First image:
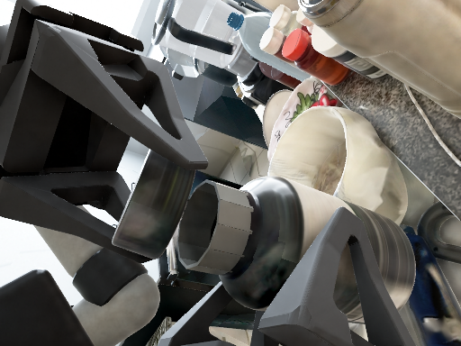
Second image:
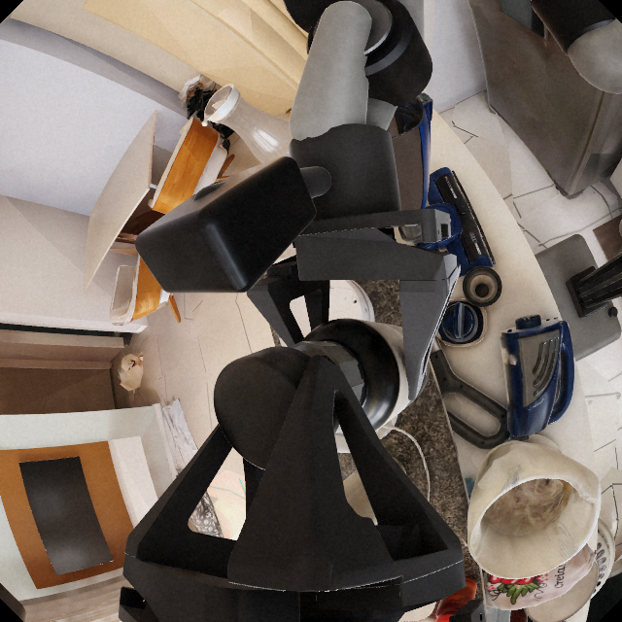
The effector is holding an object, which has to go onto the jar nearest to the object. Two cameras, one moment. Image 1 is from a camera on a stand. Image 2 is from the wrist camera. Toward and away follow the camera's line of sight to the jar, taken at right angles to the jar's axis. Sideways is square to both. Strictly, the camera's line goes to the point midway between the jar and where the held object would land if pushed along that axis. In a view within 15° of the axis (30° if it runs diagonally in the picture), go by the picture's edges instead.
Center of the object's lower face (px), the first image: (175, 209)
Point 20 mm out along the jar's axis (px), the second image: (274, 394)
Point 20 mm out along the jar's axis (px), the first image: (154, 212)

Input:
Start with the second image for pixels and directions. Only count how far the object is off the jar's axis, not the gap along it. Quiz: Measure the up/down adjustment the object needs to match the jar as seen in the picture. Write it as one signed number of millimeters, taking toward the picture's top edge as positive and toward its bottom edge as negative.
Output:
+3.5 mm

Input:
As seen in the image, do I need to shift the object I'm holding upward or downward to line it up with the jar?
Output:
upward
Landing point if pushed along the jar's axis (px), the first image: (197, 214)

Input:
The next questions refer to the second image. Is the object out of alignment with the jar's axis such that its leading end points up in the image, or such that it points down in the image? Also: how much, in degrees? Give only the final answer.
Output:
Up, 13°

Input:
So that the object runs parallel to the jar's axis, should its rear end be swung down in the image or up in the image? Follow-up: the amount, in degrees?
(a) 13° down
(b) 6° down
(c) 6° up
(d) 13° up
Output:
d

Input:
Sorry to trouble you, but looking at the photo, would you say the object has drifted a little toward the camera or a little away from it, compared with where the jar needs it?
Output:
away

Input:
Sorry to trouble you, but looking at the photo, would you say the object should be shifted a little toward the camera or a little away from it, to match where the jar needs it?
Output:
toward
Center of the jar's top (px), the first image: (196, 222)
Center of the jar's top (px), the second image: (304, 388)
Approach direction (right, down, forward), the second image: [0.55, 0.09, 0.83]
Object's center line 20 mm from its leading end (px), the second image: (260, 420)
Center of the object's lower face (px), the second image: (288, 400)
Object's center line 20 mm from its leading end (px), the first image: (132, 192)
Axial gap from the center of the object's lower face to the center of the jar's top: 10.6 mm

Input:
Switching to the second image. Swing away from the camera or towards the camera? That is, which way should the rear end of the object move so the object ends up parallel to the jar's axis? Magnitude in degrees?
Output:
Away, 3°

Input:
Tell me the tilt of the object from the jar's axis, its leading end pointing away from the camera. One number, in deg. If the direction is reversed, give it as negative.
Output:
3
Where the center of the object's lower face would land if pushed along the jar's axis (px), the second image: (303, 396)

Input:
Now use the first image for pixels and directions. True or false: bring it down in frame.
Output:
True

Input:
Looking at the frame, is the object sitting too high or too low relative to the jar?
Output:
Too high

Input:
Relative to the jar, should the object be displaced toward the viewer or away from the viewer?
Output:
Toward the viewer

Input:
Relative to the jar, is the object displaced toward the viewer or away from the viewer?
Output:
Away from the viewer
